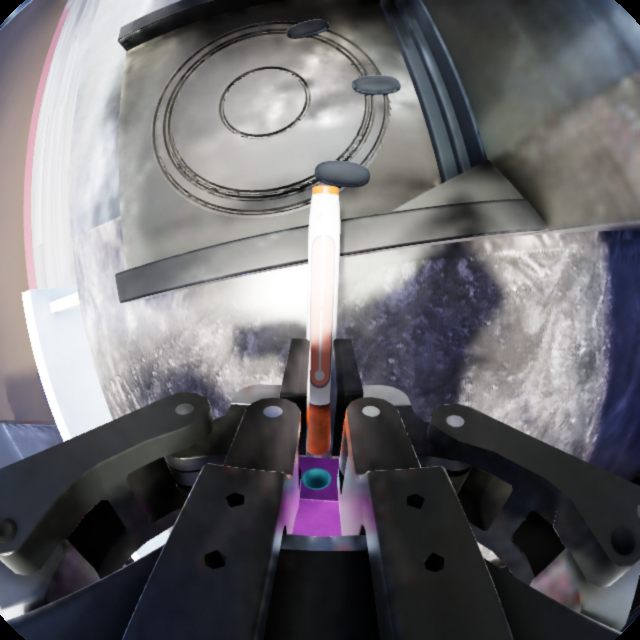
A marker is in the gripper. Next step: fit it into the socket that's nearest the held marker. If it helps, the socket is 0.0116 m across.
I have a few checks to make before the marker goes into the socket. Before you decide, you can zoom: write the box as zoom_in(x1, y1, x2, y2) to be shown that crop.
zoom_in(230, 350, 380, 500)
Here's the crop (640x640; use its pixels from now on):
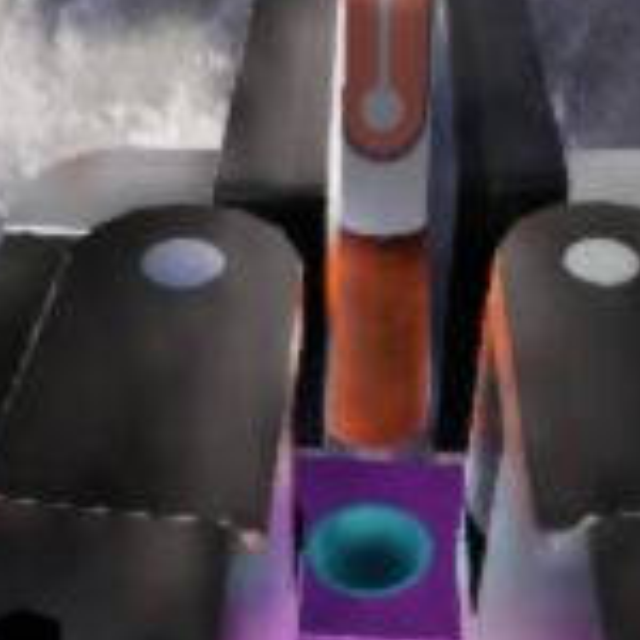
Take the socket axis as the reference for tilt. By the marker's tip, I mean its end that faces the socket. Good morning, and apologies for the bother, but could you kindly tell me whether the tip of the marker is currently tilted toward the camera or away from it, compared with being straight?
Toward
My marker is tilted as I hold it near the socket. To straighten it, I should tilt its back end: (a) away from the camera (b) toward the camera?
b
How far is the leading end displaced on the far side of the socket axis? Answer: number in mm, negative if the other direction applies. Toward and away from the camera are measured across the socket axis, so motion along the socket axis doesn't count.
-0.3
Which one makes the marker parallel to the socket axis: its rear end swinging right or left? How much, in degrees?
left, 1.1 degrees
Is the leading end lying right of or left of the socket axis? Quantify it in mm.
right, 0.5 mm
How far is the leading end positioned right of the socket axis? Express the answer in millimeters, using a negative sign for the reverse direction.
0.5
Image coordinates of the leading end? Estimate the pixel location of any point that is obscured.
(374, 415)
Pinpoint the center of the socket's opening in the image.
(369, 548)
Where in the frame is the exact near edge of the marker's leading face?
(374, 449)
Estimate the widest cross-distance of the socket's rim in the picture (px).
110 px
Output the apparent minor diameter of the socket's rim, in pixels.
81 px
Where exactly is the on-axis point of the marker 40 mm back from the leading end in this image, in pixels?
(386, 36)
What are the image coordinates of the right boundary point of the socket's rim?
(424, 548)
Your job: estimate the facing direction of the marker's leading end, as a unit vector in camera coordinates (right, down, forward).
[-0.03, 0.96, 0.28]
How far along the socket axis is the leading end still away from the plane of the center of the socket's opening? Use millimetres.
21.0 mm
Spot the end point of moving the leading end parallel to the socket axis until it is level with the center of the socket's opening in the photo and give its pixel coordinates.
(373, 550)
